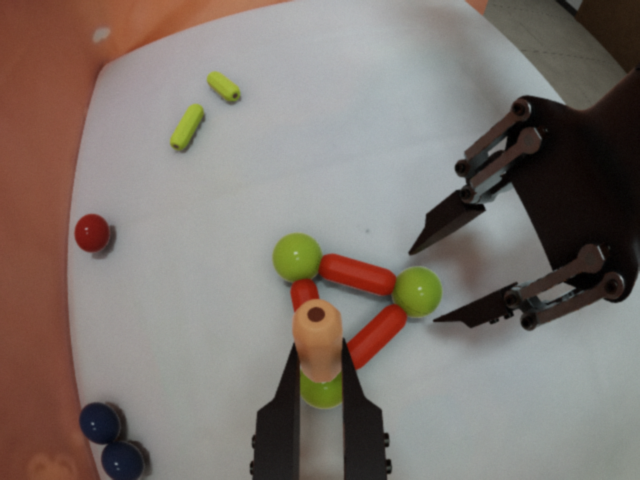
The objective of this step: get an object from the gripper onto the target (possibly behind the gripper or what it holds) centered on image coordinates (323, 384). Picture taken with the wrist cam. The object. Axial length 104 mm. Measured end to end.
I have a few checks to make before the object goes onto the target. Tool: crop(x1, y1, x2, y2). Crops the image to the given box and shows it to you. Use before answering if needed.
crop(270, 330, 370, 430)
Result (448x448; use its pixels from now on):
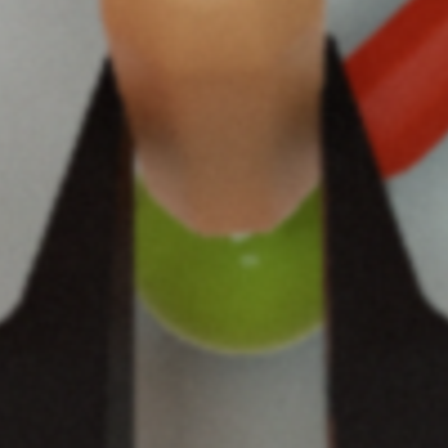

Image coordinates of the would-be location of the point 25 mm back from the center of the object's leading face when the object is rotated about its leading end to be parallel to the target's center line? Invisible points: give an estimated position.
[236, 277]

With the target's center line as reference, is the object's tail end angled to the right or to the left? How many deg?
1° left

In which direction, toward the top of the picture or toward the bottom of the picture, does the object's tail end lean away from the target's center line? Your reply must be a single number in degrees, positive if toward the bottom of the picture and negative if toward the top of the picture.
-24

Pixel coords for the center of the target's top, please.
[240, 245]

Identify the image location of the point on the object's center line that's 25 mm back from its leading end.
[233, 181]

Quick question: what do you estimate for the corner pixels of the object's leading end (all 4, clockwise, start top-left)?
[122, 258], [237, 146], [362, 245], [247, 366]

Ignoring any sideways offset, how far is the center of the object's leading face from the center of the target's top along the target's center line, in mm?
Can't tell exactly when looking along the axis: roughly 5 to 25 mm. A look from the side would settle it.

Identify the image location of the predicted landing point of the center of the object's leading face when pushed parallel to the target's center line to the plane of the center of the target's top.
[243, 246]

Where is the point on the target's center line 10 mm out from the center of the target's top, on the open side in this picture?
[238, 253]

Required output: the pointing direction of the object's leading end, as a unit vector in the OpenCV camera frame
[0.05, 0.71, 0.71]

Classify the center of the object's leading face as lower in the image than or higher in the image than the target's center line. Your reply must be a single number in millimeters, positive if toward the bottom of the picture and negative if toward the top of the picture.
0

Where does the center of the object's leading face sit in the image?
[242, 253]
